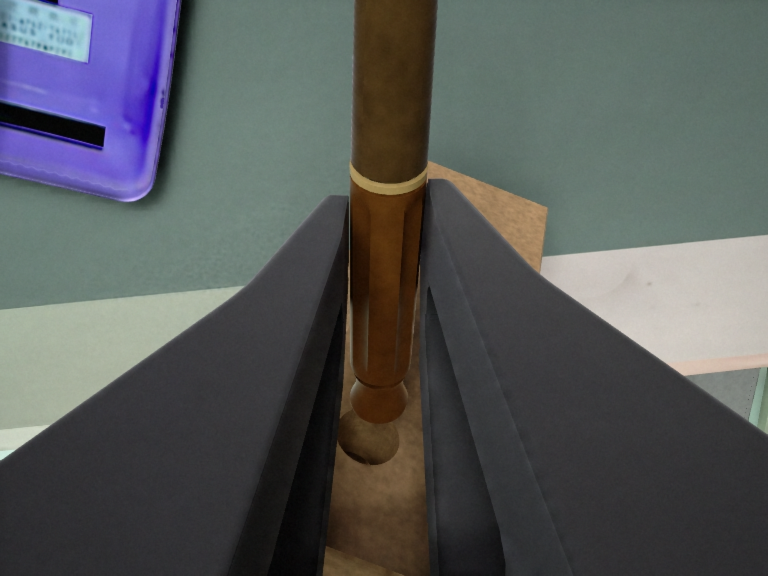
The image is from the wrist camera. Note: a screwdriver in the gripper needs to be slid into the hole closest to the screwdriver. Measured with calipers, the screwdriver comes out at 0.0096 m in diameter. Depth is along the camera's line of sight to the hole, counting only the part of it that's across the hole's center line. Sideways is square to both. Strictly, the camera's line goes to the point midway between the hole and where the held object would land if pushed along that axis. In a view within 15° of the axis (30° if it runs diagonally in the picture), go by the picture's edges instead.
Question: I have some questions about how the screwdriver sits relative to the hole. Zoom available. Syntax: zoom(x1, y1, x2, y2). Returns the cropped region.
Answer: zoom(210, 240, 530, 560)
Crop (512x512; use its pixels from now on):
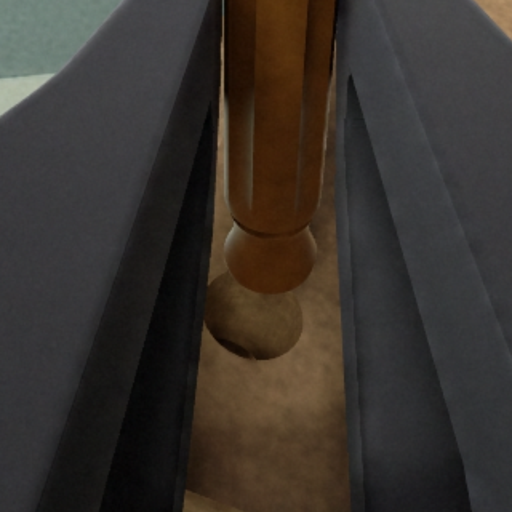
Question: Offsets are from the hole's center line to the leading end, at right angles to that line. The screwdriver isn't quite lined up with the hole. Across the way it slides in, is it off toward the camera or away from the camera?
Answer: away
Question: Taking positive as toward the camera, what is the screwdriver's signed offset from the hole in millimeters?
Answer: -3.0 mm
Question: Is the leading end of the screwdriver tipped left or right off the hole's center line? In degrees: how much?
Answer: right, 14 degrees
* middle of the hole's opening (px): [252, 313]
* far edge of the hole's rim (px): [271, 275]
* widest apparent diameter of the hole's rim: 105 px
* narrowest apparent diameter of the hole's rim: 87 px
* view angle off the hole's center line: 36 degrees
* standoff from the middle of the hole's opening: 5.7 mm
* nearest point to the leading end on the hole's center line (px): [267, 283]
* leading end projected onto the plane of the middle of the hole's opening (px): [255, 288]
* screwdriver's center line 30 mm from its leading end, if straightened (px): [364, 64]
